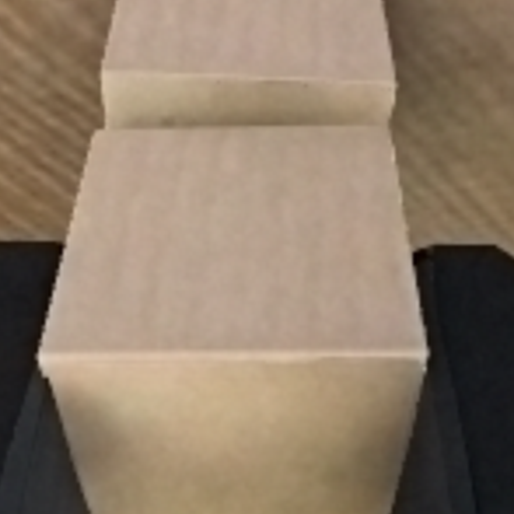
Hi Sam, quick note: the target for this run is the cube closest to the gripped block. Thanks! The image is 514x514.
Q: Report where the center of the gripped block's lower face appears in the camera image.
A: [245, 228]
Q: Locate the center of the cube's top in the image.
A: [245, 189]
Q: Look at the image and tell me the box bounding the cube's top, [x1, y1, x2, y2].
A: [97, 70, 400, 283]
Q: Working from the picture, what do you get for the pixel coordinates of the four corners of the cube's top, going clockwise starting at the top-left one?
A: [97, 70], [400, 83], [361, 283], [121, 274]
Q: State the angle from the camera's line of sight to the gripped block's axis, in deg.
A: 44 degrees
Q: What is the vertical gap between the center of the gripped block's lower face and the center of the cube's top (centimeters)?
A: 0.43 cm
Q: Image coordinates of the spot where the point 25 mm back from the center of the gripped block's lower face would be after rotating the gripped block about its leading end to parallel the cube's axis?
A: [239, 425]
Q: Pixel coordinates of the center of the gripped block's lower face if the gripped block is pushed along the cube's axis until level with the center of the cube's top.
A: [246, 201]
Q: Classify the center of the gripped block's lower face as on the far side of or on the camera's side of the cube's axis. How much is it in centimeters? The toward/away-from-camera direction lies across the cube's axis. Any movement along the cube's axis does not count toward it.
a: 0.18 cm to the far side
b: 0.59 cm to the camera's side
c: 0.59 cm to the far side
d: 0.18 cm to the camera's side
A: a
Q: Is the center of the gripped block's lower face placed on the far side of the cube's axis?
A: yes
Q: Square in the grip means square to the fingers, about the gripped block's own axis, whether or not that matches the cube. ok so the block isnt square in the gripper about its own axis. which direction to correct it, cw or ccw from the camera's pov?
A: cw
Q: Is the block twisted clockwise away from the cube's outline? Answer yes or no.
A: No
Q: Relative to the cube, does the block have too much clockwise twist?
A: No.
